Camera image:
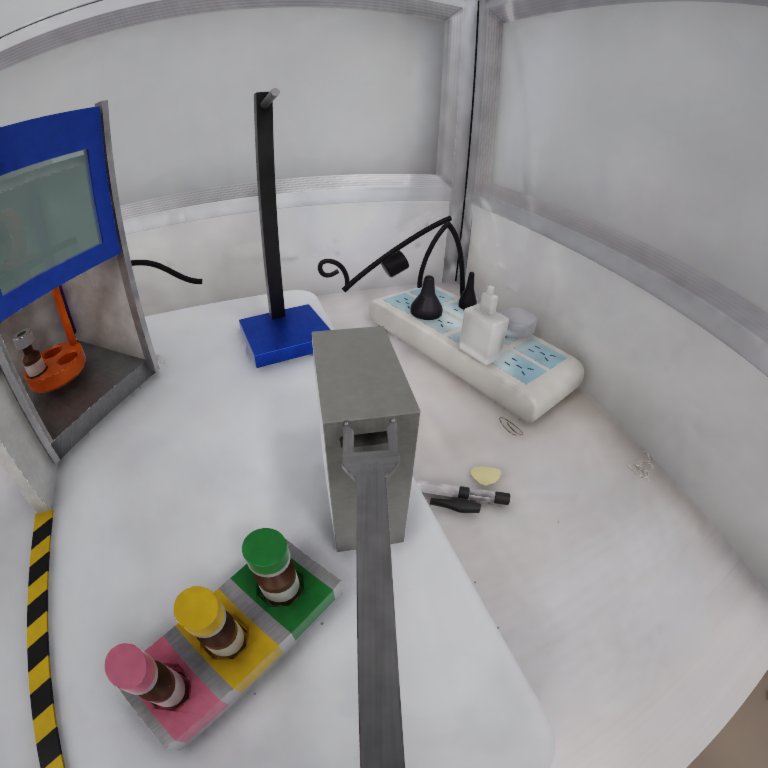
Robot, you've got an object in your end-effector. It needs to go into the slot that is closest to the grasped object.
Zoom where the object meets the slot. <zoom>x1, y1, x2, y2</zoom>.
<zoom>220, 320, 500, 600</zoom>
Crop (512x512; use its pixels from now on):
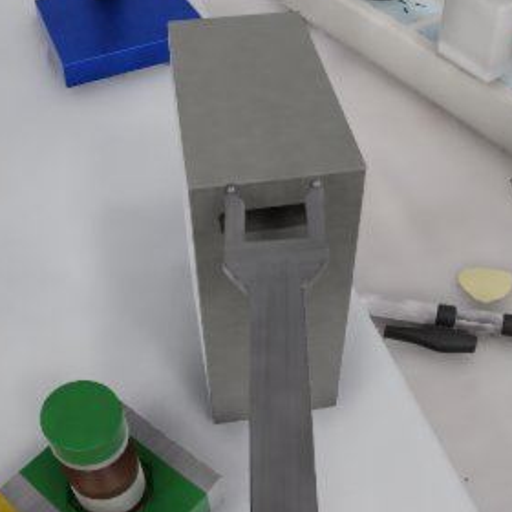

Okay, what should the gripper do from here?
Swing the object's rear end 9° right, pivoting on its leading end. Turn it 5° clockwise, as seen from its rear end. Move the object 2 mm left and 10 mm away from the camera. Then push it straight in.

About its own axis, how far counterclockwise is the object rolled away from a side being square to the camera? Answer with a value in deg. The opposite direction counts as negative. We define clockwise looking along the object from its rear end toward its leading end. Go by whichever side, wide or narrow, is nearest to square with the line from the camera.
3

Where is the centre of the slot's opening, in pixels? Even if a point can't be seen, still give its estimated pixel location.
[268, 218]

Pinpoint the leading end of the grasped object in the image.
[273, 183]

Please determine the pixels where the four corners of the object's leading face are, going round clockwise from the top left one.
[223, 178], [322, 172], [323, 188], [225, 194]

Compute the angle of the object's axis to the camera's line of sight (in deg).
42°

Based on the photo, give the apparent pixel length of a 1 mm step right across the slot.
5.5

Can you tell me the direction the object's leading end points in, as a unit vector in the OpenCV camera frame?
[-0.04, -0.60, 0.80]

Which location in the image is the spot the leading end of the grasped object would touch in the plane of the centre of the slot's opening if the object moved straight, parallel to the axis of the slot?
[271, 174]
